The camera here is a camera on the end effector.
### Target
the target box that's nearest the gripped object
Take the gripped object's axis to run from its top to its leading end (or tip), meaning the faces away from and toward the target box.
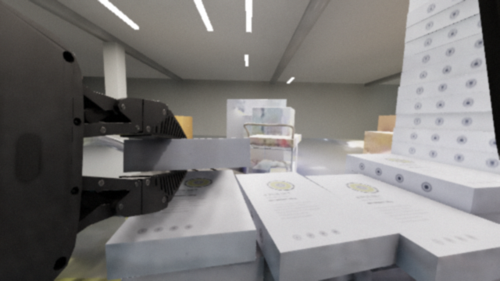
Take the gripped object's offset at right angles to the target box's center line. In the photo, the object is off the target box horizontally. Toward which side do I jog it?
The left side
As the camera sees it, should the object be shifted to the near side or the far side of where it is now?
the near side
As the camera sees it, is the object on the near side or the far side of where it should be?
the far side
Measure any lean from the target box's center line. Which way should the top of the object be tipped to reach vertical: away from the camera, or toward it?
toward
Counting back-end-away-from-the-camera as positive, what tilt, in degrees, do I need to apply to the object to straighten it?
-11 degrees
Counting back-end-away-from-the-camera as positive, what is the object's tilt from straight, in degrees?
11 degrees
